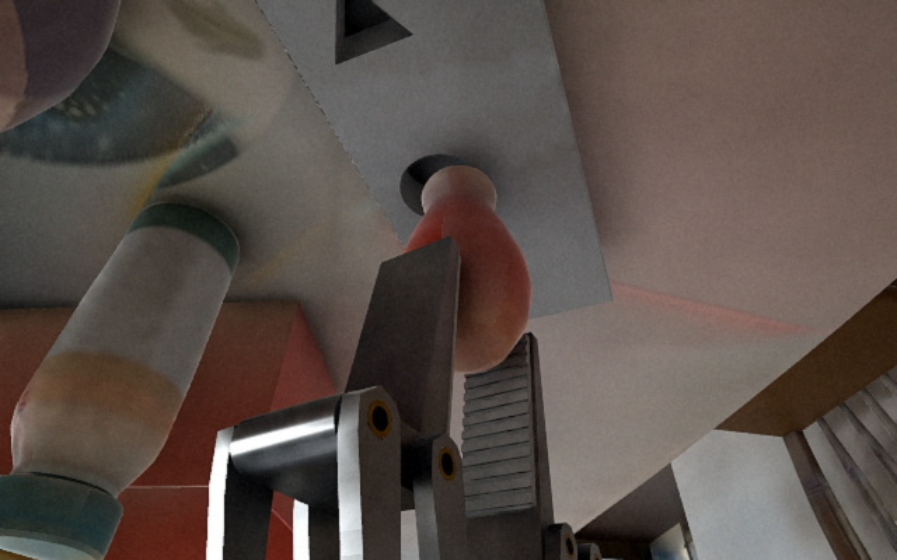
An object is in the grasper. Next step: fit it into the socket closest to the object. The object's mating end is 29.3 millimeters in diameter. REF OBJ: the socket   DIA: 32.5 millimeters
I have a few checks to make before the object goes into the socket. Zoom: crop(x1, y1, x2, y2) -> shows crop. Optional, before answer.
crop(230, 90, 630, 490)
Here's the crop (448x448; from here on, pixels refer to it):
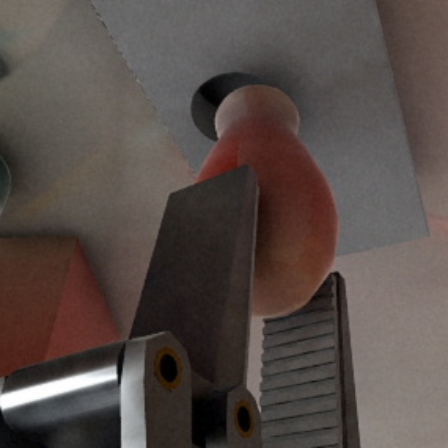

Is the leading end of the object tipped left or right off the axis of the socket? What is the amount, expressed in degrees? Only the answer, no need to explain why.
left, 0.8 deg

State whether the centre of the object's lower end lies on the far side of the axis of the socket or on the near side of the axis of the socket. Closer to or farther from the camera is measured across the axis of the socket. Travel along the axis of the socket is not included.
near side

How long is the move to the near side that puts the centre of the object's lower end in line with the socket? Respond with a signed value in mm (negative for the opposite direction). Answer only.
-5.9

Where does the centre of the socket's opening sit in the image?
[236, 111]

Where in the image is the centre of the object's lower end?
[256, 117]

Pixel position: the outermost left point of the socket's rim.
[190, 111]

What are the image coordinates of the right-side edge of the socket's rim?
[283, 112]

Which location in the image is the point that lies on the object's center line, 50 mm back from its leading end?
[260, 229]

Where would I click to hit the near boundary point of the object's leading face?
[257, 83]

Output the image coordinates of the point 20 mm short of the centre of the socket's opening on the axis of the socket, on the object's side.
[235, 149]

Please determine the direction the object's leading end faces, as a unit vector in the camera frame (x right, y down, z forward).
[-0.01, -0.73, 0.68]

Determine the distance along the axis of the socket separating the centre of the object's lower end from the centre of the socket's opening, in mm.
10.5 mm

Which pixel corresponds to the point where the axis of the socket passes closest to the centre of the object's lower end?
[236, 130]

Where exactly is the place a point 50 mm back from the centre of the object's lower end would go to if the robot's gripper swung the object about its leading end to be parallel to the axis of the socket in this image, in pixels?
[258, 229]

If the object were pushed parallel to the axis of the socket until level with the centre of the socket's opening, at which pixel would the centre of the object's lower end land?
[256, 98]

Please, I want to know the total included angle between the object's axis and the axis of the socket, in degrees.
0.8 deg
